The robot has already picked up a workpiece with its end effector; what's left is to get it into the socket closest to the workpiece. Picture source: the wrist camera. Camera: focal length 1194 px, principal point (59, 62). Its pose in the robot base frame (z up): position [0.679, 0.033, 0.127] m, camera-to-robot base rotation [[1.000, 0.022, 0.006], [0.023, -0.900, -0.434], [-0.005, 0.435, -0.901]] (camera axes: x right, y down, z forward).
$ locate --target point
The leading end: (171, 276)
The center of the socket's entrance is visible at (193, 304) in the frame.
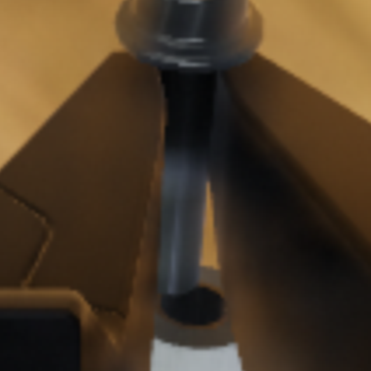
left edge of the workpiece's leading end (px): (143, 274)
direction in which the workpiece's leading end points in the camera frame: [0.00, 0.82, 0.58]
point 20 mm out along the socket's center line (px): (208, 133)
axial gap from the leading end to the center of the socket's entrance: 3 mm
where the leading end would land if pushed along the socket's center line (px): (169, 301)
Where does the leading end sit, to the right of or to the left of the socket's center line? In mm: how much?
left, 2 mm
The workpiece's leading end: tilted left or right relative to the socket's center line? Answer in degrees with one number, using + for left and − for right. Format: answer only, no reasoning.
-0.2
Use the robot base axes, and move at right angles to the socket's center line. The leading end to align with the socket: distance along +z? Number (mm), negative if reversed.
0
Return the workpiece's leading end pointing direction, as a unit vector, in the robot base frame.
[0.03, -0.99, -0.17]
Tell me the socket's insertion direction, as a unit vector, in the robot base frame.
[0.00, -1.00, 0.00]
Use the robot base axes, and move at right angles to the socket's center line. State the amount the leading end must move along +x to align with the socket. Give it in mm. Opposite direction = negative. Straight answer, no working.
2
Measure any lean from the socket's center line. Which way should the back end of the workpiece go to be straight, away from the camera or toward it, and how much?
Away from the camera, 9.7 degrees.
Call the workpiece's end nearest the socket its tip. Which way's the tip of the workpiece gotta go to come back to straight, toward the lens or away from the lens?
Toward
